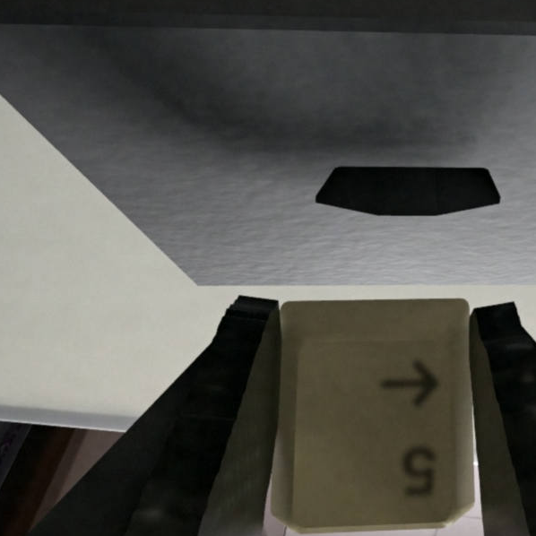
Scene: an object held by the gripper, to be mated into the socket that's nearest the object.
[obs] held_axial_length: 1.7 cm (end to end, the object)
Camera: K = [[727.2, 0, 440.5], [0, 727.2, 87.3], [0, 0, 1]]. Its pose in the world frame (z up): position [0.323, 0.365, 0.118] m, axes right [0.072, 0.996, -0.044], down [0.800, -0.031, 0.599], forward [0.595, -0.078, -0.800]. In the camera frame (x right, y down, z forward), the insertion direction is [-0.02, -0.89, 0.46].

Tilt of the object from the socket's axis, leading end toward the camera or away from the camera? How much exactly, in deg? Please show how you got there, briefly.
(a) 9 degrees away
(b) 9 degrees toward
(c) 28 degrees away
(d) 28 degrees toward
Leading end at (375, 298)
10 mm back along its center line: (374, 423)
If it were straight, that would be at (372, 423)
The difference has a component of 1.0 px away from the camera
At about 0.64 px/mm, that's 1.0 / 0.64 = 1.6 mm
Its tail end leans asin(1.6 / 10) = 9° that way, so its leading end points toward the camera
So: b
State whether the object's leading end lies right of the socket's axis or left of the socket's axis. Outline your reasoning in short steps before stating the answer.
Leading end at (375, 298), socket at (409, 193)
Gap along the axis ≈ 10.2 mm
Pushed straight in, it lands at (377, 187)
Its miss has a component of 31.5 px left
Scale that way ≈ 10.51 px/mm
Offset = 31.5 / 10.51 = 3.0 mm
So: Left
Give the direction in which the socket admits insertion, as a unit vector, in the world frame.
[-0.44, -0.03, -0.90]
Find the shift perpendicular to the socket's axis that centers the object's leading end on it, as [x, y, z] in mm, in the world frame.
[1.9, 2.7, -1.0]
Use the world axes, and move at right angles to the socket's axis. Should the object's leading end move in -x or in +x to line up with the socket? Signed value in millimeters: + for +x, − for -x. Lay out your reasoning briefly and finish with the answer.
Move right ≈ 3.0 mm, along [0.12, 0.99, -0.09]
Move away from the camera ≈ 1.7 mm, along [0.89, -0.14, -0.43]
x: 3.0 × 0.12 + 1.7 × 0.89 = 1.9 mm
So: 1.9
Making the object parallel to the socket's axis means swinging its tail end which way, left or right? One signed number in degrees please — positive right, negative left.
-1
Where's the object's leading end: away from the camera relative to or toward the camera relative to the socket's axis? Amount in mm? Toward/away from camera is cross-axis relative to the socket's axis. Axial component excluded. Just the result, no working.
Toward, 1.7 mm
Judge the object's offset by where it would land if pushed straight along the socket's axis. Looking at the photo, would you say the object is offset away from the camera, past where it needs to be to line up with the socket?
No
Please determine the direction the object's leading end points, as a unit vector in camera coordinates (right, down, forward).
[-0.02, -0.95, 0.32]
